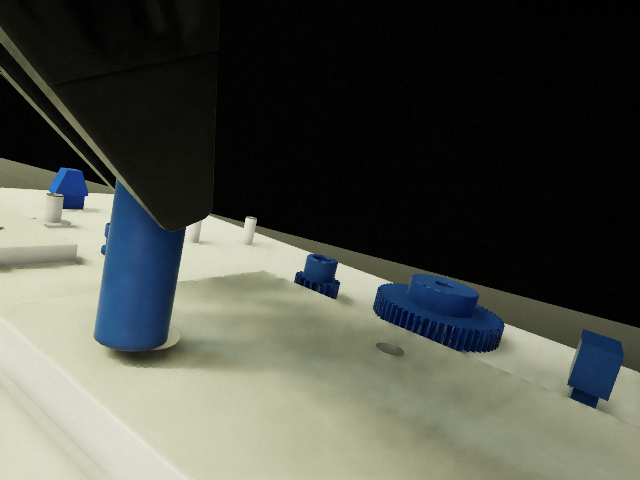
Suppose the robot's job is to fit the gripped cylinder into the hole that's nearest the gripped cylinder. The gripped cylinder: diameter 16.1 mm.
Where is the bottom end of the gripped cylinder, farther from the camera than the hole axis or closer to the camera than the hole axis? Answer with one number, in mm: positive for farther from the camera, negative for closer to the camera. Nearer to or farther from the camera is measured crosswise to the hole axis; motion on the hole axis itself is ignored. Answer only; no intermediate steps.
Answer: -8.8
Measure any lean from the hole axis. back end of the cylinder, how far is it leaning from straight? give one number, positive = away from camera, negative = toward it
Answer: +4°
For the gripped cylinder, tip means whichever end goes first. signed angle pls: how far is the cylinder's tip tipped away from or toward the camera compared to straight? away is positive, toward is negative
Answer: -4°
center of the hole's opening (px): (145, 334)
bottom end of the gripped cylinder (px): (131, 338)
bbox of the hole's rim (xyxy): [109, 320, 179, 349]
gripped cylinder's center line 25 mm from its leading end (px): (147, 234)
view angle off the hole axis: 65 degrees
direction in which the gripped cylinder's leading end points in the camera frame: [-0.20, 0.97, 0.12]
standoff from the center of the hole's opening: 3.0 mm
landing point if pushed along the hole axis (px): (129, 349)
